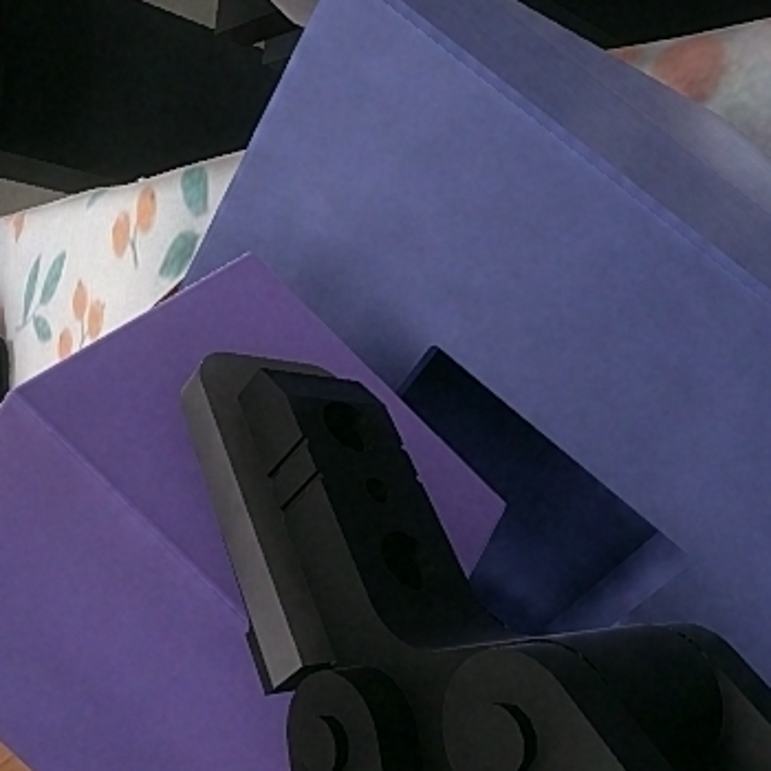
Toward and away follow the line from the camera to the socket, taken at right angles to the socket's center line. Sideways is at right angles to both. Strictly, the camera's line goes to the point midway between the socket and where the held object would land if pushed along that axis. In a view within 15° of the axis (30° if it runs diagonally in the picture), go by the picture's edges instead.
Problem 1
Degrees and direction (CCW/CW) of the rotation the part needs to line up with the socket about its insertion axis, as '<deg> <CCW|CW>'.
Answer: 6 CCW
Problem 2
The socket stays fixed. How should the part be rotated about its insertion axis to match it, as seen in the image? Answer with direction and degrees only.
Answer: counterclockwise 6 degrees
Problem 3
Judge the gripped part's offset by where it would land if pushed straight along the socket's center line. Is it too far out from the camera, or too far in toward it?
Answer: Too far in toward the camera, 2 mm.
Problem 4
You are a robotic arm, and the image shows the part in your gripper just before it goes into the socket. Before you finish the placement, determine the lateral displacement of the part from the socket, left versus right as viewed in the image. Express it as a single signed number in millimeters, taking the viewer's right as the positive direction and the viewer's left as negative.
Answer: -30 mm
